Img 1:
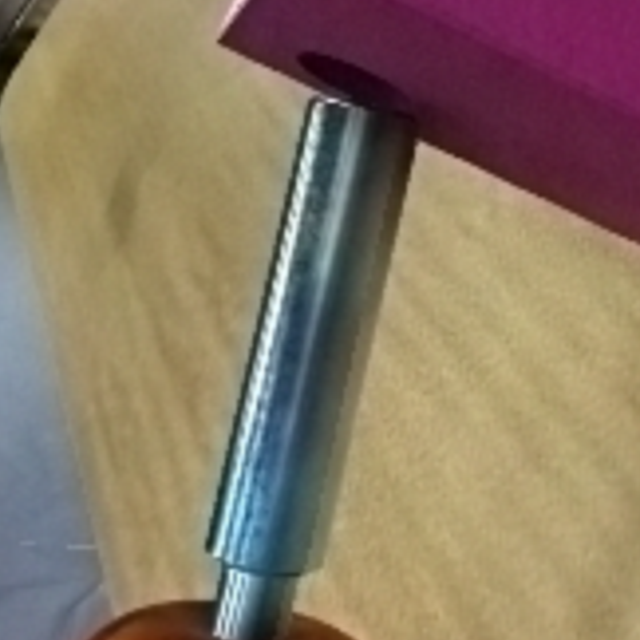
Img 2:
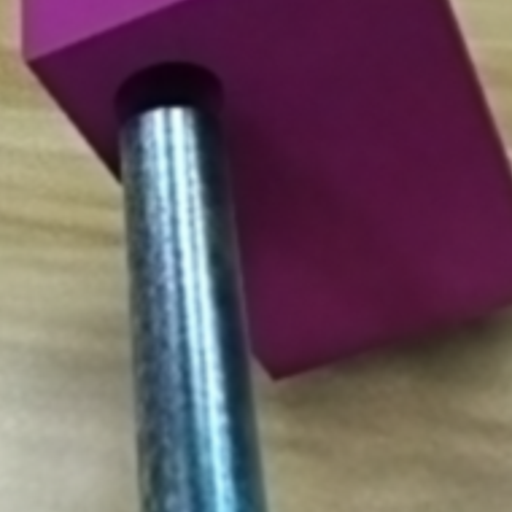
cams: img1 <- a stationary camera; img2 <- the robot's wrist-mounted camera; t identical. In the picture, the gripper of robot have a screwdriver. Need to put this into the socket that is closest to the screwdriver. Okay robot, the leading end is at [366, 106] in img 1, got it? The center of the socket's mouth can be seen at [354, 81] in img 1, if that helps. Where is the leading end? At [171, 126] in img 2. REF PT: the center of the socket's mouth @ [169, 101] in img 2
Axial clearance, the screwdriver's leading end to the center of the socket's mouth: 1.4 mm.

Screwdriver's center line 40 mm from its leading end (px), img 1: [265, 555]
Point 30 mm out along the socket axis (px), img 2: [215, 394]
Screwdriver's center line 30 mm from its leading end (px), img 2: [199, 462]
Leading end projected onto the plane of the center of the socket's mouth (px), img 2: [169, 115]
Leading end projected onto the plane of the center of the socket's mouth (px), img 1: [372, 93]
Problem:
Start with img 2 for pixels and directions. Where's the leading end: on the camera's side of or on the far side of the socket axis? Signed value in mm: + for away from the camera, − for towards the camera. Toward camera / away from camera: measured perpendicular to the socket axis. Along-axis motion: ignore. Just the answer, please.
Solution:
2
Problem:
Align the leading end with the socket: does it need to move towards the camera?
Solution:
Yes
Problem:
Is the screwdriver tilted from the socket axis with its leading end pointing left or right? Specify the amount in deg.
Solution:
Right, 4°
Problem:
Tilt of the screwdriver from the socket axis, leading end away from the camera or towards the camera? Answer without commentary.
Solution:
Towards
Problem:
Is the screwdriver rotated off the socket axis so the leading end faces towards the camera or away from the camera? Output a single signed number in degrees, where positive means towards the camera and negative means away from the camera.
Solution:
15
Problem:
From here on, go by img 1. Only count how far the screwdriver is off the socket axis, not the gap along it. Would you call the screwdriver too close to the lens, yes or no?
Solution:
No
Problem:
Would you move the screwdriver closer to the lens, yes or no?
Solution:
Yes
